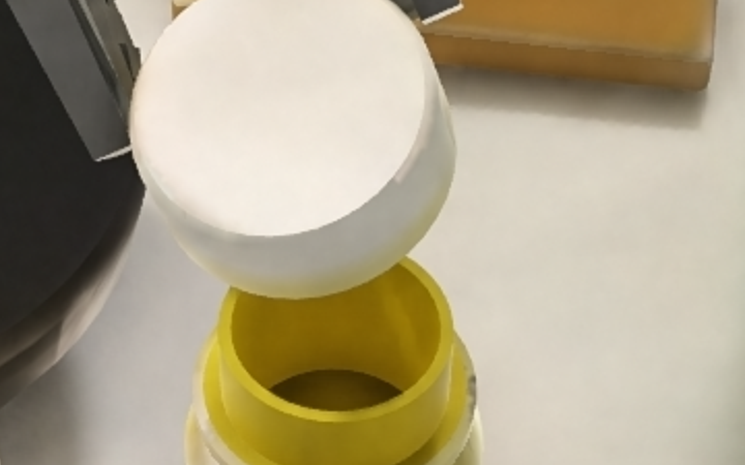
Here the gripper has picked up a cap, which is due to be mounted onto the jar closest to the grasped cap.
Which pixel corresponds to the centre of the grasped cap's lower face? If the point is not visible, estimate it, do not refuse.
[307, 163]
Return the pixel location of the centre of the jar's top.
[336, 326]
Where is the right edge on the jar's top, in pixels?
[454, 328]
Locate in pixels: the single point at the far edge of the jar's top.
[336, 236]
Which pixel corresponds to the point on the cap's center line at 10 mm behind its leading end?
[287, 119]
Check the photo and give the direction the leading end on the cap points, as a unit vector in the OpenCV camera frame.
[0.12, 0.30, 0.95]
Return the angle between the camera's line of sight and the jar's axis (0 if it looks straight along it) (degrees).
38.2°
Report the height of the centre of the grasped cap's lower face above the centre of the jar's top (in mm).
22.3 mm
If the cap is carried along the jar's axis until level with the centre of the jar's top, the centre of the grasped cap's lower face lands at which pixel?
[308, 299]
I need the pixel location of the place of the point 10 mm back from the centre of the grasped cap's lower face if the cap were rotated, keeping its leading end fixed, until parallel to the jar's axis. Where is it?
[307, 95]
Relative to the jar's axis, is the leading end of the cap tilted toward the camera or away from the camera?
Away
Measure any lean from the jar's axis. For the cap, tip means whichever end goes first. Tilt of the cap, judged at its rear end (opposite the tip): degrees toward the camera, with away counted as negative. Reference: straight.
15.7°
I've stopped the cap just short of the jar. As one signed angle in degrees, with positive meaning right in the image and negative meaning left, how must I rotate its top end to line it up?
11.5°
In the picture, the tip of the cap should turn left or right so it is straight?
left
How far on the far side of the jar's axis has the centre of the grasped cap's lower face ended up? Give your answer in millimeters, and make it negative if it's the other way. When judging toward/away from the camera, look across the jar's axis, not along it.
+3.8
